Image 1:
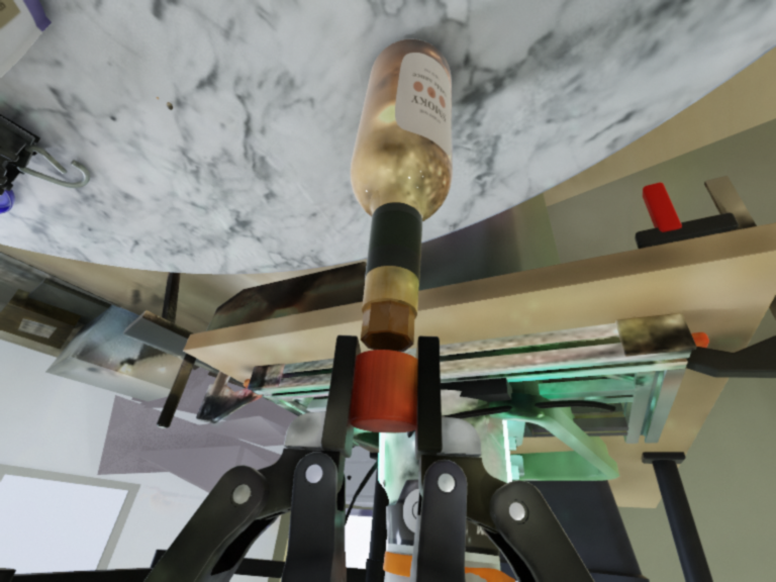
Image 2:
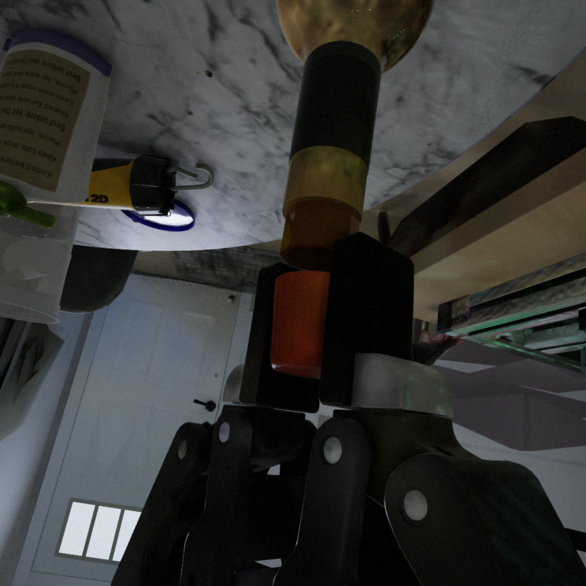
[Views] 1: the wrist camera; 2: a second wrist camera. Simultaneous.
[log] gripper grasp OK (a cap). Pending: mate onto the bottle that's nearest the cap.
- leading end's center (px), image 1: [388, 362]
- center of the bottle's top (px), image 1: [387, 342]
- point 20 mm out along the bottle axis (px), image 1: [382, 398]
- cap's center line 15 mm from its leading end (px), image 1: [384, 406]
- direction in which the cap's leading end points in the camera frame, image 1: [0.07, -0.85, 0.53]
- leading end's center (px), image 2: [322, 286]
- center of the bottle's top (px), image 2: [317, 259]
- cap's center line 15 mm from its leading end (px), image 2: [315, 346]
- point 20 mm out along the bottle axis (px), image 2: [306, 337]
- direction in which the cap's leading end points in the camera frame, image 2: [0.13, -0.95, 0.29]
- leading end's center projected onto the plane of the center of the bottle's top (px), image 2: [325, 261]
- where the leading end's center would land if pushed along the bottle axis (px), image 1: [389, 344]
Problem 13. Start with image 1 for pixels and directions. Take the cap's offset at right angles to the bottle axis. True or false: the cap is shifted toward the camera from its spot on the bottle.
False
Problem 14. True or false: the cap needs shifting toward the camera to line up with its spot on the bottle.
True
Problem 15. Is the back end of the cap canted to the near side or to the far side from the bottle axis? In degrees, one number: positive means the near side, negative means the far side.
-1
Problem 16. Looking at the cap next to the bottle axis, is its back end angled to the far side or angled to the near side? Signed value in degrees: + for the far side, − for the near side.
1
